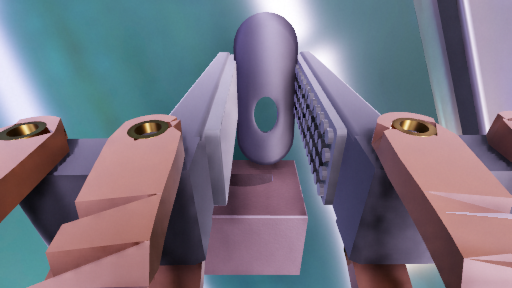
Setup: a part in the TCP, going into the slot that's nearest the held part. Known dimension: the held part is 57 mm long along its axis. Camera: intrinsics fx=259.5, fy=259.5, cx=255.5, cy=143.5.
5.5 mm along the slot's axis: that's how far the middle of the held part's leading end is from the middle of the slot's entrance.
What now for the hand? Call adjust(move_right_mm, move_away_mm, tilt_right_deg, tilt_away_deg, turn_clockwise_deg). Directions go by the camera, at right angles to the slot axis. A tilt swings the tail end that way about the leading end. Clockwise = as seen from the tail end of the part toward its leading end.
adjust(-9.2, -4.5, 1, -11, 0)

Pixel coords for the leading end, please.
(265, 163)

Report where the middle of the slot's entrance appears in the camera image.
(243, 180)

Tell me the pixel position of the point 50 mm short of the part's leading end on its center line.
(265, 34)

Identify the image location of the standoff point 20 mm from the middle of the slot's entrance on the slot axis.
(242, 138)

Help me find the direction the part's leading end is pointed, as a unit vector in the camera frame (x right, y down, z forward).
[0.01, 0.94, 0.34]

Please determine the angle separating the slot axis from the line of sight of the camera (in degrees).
52°

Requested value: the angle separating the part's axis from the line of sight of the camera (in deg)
66°

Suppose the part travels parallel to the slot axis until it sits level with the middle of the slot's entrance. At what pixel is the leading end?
(265, 173)
